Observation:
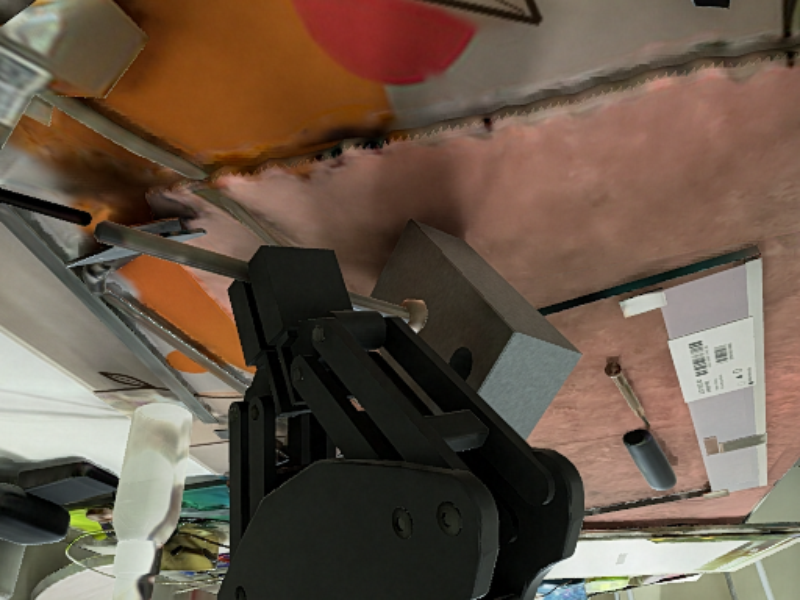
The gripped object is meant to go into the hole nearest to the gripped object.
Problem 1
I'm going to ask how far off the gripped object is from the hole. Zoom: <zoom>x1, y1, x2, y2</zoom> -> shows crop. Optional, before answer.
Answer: <zoom>320, 220, 540, 440</zoom>
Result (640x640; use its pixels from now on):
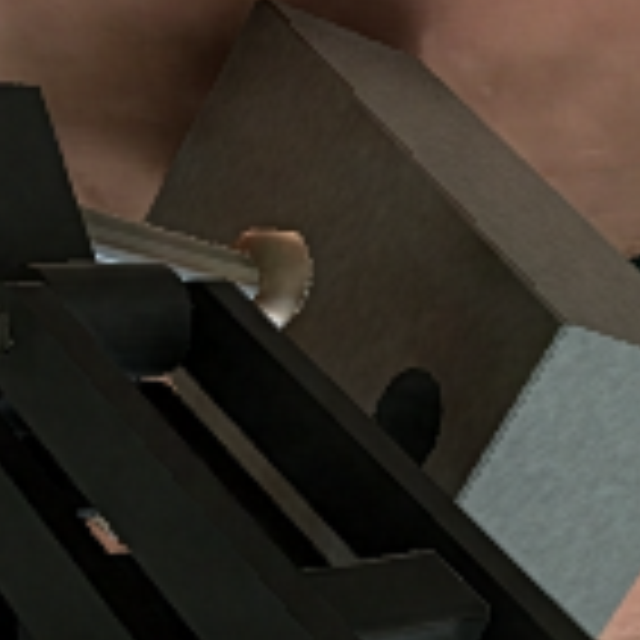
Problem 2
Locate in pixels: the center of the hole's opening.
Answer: x=405, y=423
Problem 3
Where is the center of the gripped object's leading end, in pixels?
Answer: x=287, y=284
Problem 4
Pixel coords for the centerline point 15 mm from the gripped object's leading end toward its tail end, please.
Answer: x=143, y=243
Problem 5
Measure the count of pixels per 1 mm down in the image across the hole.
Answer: 10.9
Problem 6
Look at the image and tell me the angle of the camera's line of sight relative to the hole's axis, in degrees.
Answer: 54°
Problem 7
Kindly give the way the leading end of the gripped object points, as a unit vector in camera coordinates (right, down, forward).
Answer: [0.83, 0.25, 0.51]
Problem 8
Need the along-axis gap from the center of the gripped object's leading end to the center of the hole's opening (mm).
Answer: 16.4 mm
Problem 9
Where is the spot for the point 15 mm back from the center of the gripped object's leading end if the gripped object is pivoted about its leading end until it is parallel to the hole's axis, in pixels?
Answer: x=142, y=238
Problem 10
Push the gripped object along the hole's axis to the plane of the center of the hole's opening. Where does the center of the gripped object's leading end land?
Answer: x=433, y=331
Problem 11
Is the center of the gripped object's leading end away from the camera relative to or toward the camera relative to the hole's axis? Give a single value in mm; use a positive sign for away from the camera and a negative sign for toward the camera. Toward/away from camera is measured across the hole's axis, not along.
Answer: 0.0
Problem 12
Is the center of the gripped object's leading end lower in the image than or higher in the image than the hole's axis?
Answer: higher
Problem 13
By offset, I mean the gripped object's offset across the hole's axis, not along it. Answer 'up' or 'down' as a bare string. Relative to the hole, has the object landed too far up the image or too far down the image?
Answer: up
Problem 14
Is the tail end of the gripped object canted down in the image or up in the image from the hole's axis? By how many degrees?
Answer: down, 2°
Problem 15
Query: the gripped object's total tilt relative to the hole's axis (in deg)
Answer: 2°
